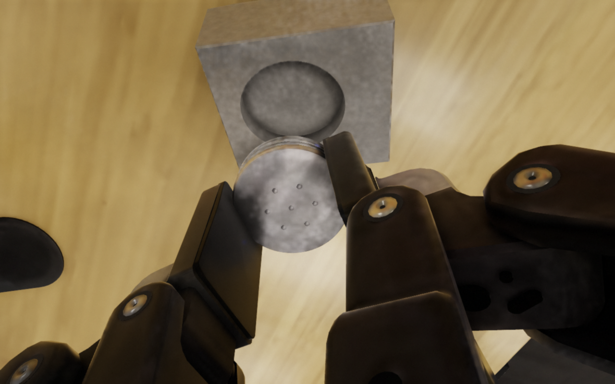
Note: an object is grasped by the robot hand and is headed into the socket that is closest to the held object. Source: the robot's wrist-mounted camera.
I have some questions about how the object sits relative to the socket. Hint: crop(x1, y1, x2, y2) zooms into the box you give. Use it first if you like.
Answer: crop(130, 0, 430, 300)
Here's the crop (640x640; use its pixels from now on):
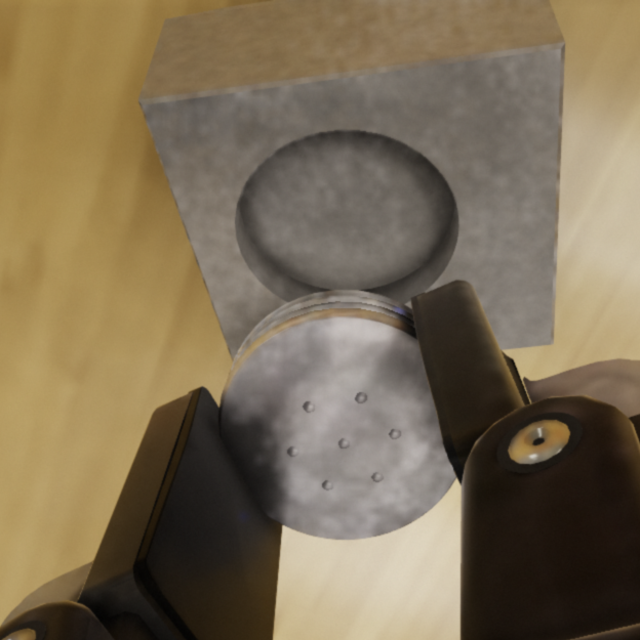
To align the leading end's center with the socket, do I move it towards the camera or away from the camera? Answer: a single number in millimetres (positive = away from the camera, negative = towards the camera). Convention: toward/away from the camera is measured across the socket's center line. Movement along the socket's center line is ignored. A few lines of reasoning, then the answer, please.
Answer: Leading end at (345, 404), socket at (347, 232)
Gap along the axis ≈ 29.0 mm
Pushed straight in, it lands at (346, 263)
Its miss has a component of 30.7 px away from the camera
Scale that way ≈ 5.46 px/mm
Offset = 30.7 / 5.46 = 5.6 mm
Answer: -5.6
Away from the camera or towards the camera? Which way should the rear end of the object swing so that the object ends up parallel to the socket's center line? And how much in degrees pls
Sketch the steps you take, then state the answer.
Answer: If it were straight, the object would be seen about 48° from end-on
It's seen about 25° from end-on
Its rear end leans 48 - 25 = 23° towards the camera, so its leading end points away from the camera
Answer: 23° away
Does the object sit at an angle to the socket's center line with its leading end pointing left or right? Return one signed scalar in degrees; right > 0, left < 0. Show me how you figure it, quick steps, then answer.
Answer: Leading end at (345, 404)
10 mm back along its center line: (344, 440)
If it were straight, that would be at (345, 466)
The difference has a component of 1.0 px left
At about 8.44 px/mm, that's 1.0 / 8.44 = 0.1 mm
Its rear end leans asin(0.1 / 10) = 1° that way, so its leading end points right
Answer: 1
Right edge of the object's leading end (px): (465, 405)
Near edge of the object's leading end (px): (346, 289)
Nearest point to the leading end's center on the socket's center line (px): (347, 374)
